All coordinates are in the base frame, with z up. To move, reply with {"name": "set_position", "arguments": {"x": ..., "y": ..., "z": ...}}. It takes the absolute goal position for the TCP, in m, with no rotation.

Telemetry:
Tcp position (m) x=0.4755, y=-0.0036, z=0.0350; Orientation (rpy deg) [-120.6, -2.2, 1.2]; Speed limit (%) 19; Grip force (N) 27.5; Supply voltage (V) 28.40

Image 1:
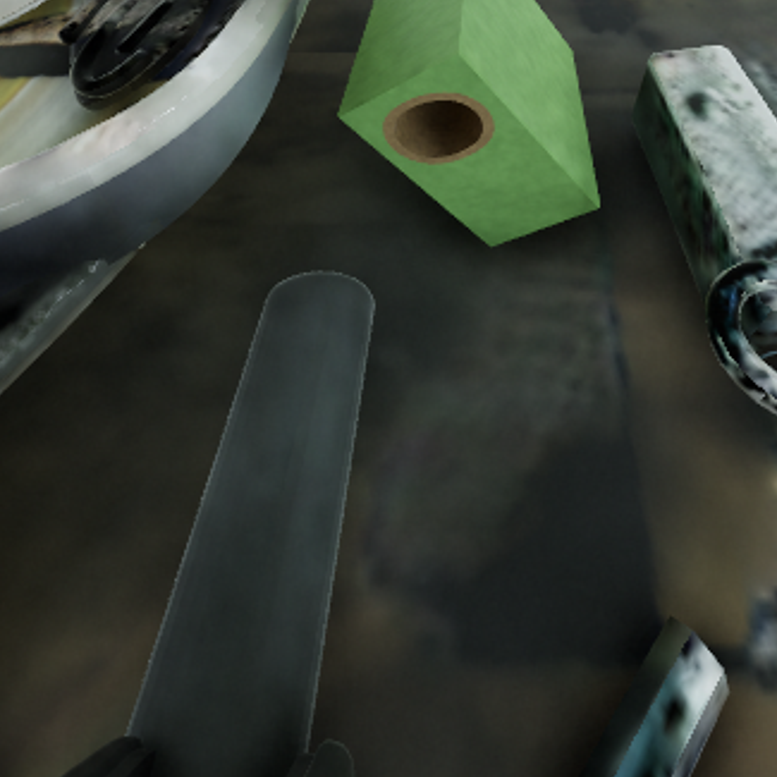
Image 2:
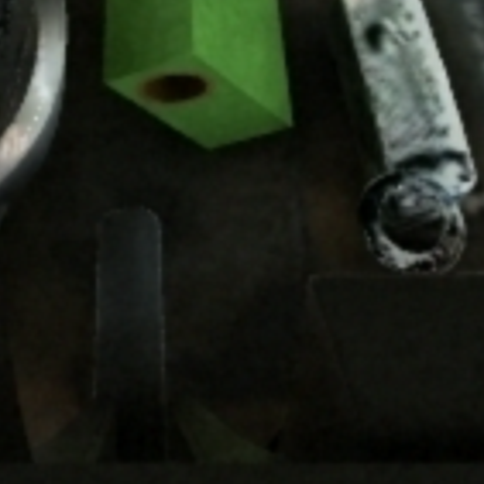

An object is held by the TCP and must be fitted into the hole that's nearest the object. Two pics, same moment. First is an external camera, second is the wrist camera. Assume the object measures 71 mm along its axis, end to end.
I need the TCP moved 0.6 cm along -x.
{"name": "set_position", "arguments": {"x": 0.4695, "y": -0.0036, "z": 0.0350}}
